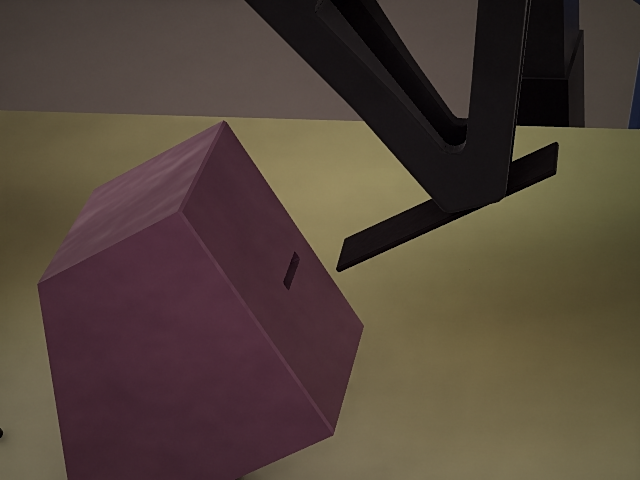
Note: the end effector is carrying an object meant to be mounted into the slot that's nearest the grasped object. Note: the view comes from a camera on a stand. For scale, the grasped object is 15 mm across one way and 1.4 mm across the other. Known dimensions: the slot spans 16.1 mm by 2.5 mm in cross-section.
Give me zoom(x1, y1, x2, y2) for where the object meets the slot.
zoom(220, 170, 450, 400)
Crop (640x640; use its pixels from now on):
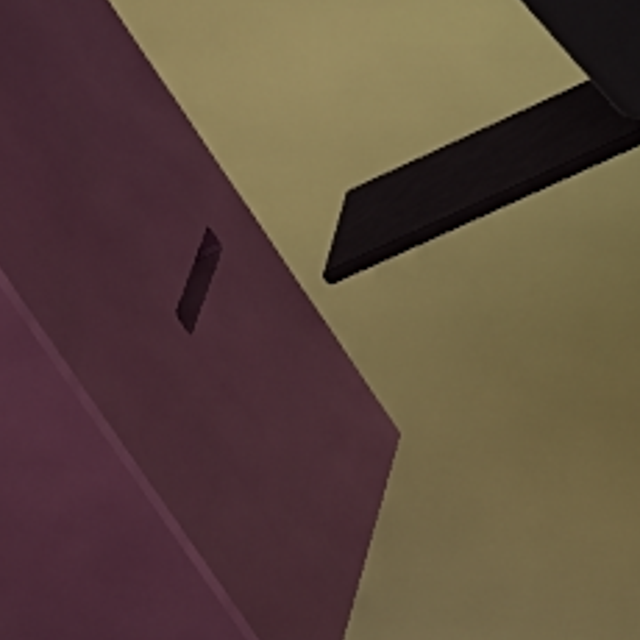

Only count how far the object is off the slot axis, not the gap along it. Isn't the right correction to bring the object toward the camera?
Yes

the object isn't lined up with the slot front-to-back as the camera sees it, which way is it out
back, away from the camera

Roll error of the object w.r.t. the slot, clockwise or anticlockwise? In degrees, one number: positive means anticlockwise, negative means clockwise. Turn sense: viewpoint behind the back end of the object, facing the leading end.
1.7

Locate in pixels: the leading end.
(336, 238)

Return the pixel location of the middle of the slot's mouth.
(199, 279)

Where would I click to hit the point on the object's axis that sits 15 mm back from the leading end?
(486, 170)

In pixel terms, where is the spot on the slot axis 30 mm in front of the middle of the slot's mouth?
(500, 132)

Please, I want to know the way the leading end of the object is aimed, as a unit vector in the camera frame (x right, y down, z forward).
[-0.85, 0.39, 0.36]

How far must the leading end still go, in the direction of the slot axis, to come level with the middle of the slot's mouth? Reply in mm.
8.6 mm

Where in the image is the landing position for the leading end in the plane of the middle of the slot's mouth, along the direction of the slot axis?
(253, 279)

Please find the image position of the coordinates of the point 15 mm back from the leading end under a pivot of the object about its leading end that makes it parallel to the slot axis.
(484, 166)
